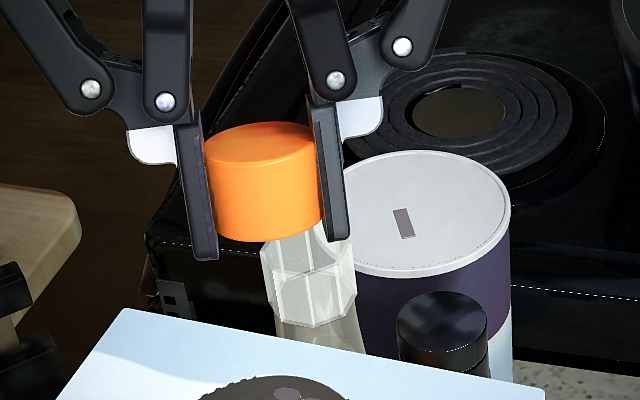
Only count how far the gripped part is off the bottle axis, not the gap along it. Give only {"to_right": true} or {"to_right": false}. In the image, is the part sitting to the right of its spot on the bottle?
{"to_right": false}

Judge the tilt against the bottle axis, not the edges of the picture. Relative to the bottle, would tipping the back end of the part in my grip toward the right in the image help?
No

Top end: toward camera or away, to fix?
toward

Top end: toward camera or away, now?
away

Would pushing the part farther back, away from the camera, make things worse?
No

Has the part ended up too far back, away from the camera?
No

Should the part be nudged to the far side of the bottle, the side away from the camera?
Yes
